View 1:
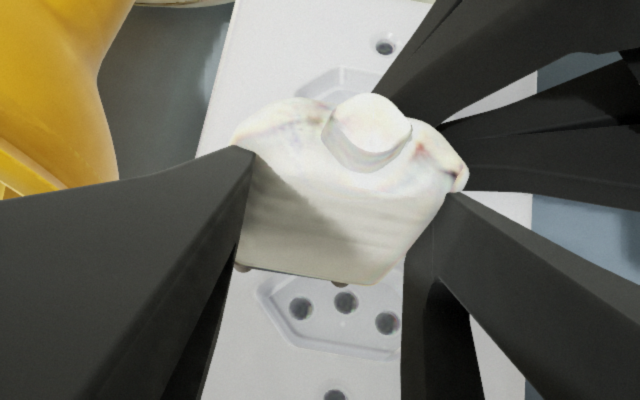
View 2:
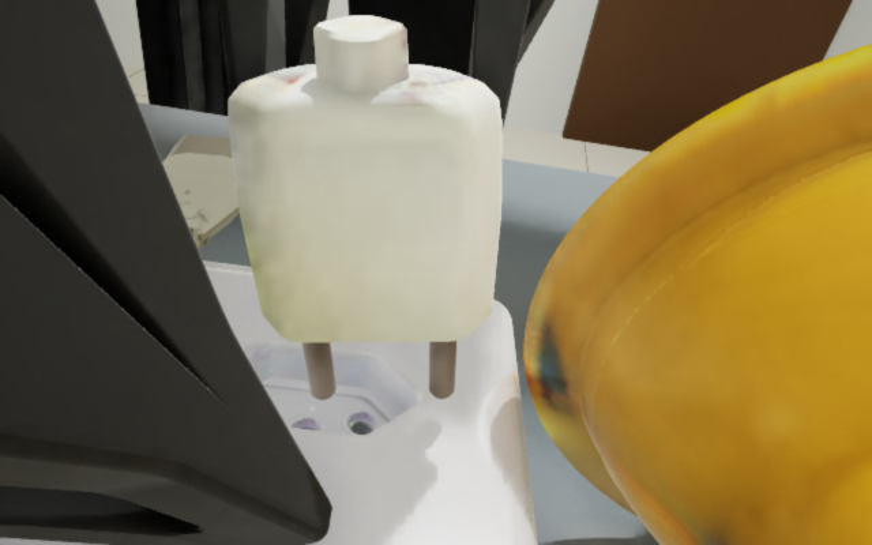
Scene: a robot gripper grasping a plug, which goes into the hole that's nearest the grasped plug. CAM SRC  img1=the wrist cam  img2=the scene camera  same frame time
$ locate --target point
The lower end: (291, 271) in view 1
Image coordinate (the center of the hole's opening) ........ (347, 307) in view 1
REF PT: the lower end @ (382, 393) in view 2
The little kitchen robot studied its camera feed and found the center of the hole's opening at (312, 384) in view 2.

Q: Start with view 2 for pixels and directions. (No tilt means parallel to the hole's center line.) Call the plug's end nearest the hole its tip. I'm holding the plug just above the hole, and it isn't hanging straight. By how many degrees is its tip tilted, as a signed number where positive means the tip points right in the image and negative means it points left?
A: 7°
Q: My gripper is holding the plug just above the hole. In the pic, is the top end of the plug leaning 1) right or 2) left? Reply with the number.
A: 2
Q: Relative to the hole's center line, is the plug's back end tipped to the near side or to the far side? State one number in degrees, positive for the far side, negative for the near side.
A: -3
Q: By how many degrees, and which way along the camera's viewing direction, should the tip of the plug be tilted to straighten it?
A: 3° toward the camera
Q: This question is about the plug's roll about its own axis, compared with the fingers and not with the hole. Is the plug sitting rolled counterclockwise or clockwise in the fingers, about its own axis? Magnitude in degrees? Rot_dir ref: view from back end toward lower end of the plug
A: counterclockwise, 3°
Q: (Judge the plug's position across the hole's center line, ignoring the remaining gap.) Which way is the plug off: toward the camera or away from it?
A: Toward the camera, 5 mm.
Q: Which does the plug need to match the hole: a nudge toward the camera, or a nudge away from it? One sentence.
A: It needs a nudge away from the camera.
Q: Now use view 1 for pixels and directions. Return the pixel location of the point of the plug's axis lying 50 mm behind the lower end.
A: (352, 159)
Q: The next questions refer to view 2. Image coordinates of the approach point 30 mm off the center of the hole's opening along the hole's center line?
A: (316, 242)
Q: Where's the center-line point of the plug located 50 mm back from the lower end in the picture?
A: (365, 114)
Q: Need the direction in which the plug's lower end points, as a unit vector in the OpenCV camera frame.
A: [-0.01, 0.78, 0.63]
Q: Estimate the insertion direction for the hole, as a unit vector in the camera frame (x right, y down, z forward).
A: [-0.14, 0.81, 0.57]
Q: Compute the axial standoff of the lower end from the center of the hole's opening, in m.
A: 0.004 m
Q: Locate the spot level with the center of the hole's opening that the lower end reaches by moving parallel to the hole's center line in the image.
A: (380, 410)
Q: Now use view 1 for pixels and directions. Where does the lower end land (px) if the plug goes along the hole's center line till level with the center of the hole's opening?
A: (290, 277)
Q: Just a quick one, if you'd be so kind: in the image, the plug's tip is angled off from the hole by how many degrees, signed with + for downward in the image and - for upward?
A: +3°
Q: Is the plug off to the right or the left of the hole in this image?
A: The left
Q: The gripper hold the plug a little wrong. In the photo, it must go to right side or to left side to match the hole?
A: Right side
